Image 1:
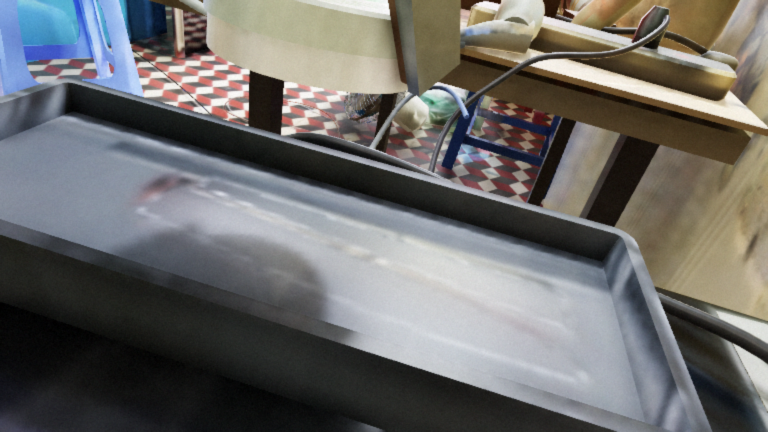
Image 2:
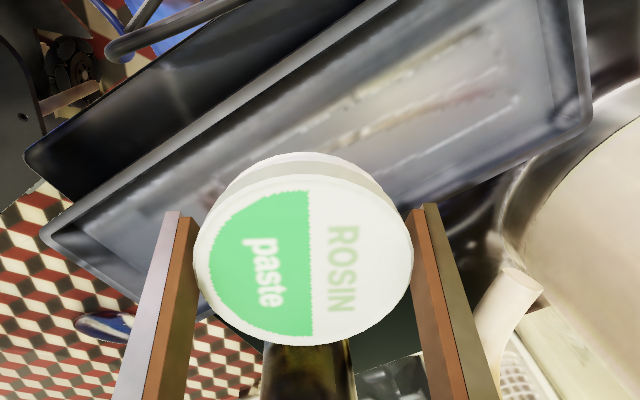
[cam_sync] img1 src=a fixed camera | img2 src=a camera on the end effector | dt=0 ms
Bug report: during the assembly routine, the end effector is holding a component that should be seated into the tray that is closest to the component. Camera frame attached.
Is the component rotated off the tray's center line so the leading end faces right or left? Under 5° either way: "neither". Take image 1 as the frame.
neither
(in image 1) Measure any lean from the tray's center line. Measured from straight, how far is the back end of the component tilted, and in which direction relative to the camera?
4°, away from the camera
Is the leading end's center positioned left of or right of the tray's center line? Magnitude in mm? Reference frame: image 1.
right, 5.6 mm
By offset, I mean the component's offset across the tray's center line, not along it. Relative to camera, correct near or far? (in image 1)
Near
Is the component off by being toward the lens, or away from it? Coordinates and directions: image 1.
Away from the lens, 4.5 mm.
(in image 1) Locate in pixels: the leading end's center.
(315, 59)
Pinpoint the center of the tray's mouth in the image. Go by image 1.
(284, 205)
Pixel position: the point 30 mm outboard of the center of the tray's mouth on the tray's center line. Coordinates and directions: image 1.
(290, 121)
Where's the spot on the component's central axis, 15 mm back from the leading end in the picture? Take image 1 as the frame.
(323, 3)
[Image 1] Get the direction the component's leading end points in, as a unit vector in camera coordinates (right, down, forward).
[-0.21, 0.85, 0.48]
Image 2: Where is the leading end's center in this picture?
(305, 237)
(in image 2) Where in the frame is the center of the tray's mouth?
(302, 182)
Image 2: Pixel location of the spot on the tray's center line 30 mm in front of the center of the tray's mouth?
(304, 221)
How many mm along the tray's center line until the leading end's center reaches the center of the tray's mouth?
47.9 mm
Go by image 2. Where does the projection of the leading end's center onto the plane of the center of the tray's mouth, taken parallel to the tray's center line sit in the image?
(302, 168)
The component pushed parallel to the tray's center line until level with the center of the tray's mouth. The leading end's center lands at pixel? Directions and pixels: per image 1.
(301, 200)
